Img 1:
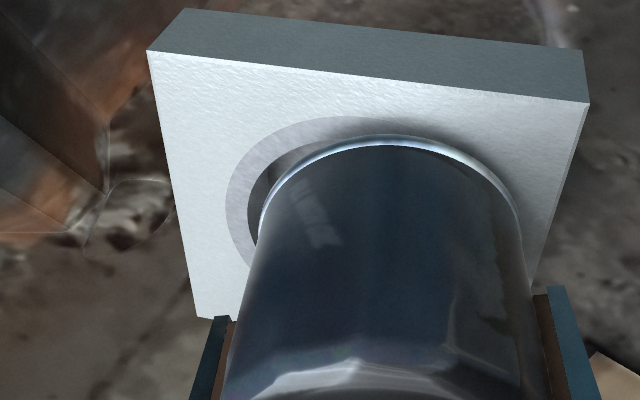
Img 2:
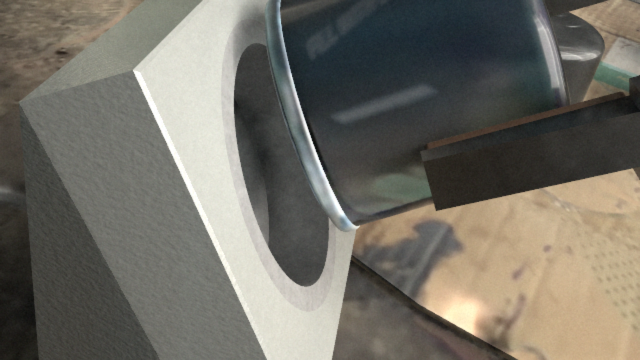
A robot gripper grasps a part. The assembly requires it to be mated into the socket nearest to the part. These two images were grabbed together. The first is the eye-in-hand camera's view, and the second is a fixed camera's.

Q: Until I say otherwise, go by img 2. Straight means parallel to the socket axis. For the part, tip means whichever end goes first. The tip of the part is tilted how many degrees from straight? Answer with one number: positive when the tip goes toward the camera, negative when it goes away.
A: +6°
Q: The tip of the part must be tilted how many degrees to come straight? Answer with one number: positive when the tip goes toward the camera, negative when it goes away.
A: -6°
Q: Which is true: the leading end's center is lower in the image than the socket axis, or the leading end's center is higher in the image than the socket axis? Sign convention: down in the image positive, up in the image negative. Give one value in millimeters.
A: -11.4
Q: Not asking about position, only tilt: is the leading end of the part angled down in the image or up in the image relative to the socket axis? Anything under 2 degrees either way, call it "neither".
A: Down
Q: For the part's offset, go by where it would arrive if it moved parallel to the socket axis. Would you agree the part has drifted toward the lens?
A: No
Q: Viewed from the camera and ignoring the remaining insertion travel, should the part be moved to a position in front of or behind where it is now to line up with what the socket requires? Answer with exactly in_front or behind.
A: in_front
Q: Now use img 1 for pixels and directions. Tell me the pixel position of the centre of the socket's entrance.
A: (362,238)
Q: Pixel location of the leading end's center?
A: (387,237)
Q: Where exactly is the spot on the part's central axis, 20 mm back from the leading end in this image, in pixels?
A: (385,293)
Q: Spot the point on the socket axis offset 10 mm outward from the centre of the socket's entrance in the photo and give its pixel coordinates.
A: (355,263)
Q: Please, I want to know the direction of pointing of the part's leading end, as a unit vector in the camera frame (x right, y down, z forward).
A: [0.10, -0.63, 0.77]
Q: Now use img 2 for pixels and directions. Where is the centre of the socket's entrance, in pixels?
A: (287,164)
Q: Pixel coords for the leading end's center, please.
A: (306,117)
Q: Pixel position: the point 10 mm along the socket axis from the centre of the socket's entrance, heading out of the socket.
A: (321,156)
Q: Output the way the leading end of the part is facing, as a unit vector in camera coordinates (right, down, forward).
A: [-0.94, 0.29, 0.18]
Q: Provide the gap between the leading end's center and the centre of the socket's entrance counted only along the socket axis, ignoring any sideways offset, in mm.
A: 7.3
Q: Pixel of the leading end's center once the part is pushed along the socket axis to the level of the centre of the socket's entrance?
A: (282,123)
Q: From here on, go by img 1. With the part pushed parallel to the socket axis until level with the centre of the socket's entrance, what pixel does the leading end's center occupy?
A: (391,218)
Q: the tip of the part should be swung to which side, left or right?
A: right
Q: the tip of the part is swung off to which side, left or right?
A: left
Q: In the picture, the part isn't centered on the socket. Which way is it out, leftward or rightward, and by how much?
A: Rightward, 6.6 mm
